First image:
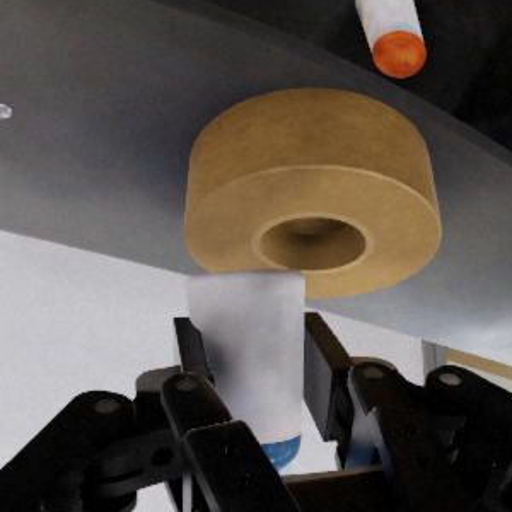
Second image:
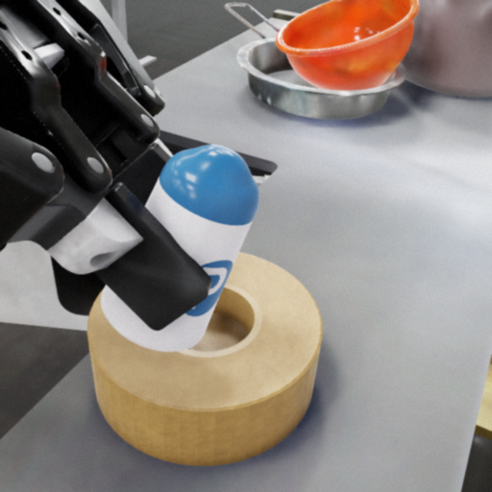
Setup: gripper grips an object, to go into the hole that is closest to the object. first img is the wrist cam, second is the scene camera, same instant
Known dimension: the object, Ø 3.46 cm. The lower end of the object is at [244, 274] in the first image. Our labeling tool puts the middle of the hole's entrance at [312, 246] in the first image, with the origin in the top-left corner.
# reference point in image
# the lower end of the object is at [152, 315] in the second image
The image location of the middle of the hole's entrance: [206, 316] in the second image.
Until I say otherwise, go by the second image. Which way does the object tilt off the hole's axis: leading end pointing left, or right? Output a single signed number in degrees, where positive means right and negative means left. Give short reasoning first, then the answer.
Leading end at [152, 315]
50 mm back along its center line: [213, 183]
If it were straight, that would be at [144, 178]
The difference has a component of 68.4 px right
At about 3.66 px/mm, that's 68.4 / 3.66 = 18.7 mm
Its rear end leans asin(18.7 / 50) = 22° that way, so its leading end points left
So: -22
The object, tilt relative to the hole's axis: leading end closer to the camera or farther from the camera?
Closer
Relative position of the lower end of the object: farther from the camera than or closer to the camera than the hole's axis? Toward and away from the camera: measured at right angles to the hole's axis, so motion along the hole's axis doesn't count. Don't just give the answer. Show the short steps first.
The second image: leading end at [152, 315], hole at [206, 316]
The first image: leading end at [244, 274], hole at [312, 246]
Let g be the gap along the axis, d the offset away from the second image's camera, and s the offset to the right in the second image
s ≈ -18.4 mm
In the second image it looks -0.2 mm out along the axis: 0.73 g + 0.68 d + 0.04 s = -0.2
In the first image it looks -19.9 mm across the axis (right is positive): 1.0 d - 0.03 s = -19.9
Solving: g = 19.8 mm, d = -20.5 mm
So: Closer
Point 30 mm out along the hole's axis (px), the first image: [313, 332]
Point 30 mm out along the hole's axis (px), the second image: [207, 250]
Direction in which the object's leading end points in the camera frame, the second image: [-0.41, 0.79, 0.45]
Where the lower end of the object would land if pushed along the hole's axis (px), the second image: [154, 359]
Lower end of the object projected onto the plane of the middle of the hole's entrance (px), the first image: [246, 216]
